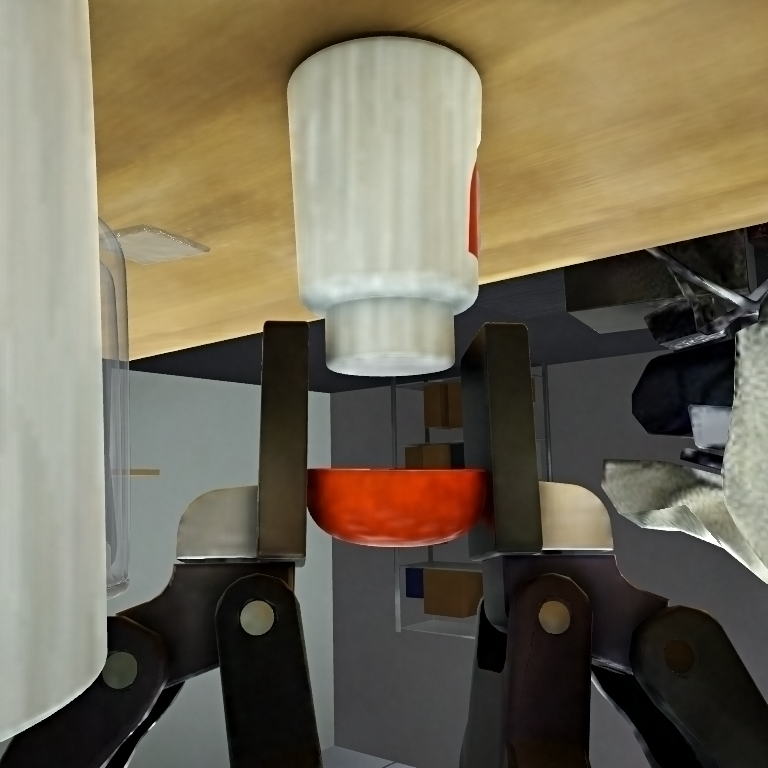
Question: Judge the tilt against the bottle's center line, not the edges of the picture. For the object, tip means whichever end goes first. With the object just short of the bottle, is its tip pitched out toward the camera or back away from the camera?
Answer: Out toward the camera
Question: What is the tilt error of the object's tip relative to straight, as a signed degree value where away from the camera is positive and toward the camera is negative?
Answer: -1.7°
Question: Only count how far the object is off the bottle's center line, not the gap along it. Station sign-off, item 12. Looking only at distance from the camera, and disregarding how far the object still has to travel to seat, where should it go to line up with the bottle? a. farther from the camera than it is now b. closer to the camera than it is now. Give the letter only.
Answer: a
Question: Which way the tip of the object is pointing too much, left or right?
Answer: It points too much to the right.
